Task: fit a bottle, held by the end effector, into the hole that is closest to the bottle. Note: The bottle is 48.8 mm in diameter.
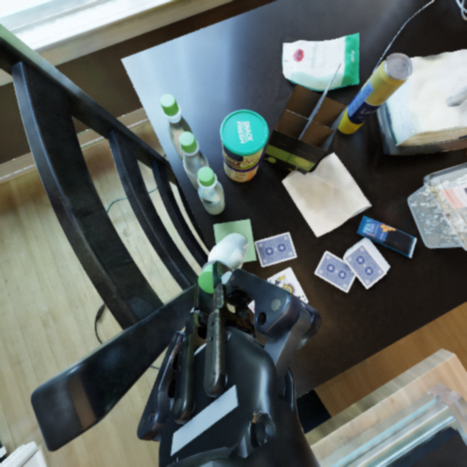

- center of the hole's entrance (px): (236,244)
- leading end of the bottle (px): (235,245)
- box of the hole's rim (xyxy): [224, 232, 248, 256]
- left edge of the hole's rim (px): (224,244)
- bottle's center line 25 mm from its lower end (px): (233,248)
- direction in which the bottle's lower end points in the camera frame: [0.17, -0.15, 0.97]
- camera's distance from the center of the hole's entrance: 35.9 cm
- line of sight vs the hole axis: 4°
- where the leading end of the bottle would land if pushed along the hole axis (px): (234,246)

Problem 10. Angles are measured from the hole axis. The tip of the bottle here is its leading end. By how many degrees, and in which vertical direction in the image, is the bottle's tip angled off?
16° up

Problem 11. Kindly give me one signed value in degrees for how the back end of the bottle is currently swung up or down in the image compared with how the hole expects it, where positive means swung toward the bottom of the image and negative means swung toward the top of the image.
+16°

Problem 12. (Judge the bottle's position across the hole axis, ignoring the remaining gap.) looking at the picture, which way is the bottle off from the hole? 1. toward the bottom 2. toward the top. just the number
1

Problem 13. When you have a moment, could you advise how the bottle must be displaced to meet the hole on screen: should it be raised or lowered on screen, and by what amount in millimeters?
Raised, 5.2 mm

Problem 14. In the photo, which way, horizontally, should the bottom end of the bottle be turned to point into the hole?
Left
